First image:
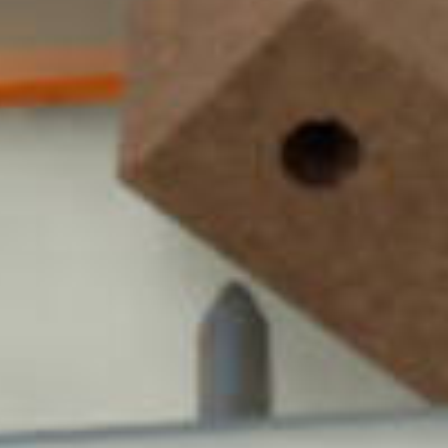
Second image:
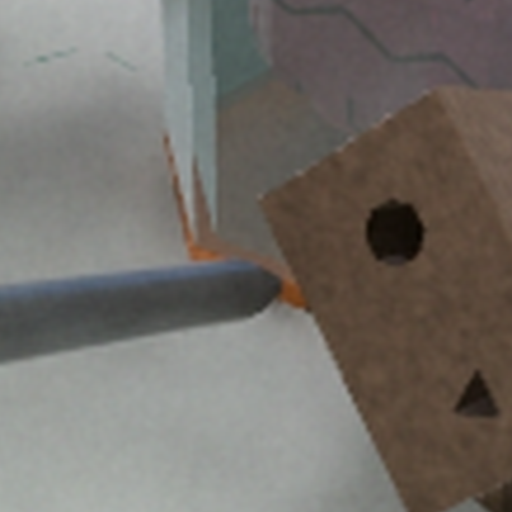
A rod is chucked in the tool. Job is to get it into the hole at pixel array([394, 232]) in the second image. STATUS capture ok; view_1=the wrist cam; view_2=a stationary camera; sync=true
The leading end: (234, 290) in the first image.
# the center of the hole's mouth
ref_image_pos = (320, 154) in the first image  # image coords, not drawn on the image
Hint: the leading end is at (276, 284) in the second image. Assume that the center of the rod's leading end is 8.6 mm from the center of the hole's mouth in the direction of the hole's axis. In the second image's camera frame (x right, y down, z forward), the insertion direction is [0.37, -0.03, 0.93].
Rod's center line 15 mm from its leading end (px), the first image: (234, 394)
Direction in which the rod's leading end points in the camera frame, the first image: [-0.03, -0.39, 0.92]
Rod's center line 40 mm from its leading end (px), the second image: (17, 322)
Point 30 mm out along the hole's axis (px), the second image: (243, 258)
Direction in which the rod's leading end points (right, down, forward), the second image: [0.34, 0.00, 0.94]
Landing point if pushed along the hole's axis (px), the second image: (316, 276)
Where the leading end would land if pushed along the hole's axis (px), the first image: (234, 231)

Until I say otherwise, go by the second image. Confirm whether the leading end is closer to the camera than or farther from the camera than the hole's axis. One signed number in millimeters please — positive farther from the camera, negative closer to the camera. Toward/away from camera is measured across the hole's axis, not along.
10.5

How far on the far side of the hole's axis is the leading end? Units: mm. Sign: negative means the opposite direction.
10.5

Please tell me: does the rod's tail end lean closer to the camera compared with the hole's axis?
Yes

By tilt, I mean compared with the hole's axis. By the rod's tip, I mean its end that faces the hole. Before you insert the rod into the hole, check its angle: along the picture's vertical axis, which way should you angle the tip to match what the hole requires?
Up

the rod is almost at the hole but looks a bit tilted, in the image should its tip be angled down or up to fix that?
its tip should be angled up.

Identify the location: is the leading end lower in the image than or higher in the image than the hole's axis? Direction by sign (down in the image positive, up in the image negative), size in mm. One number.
3.1
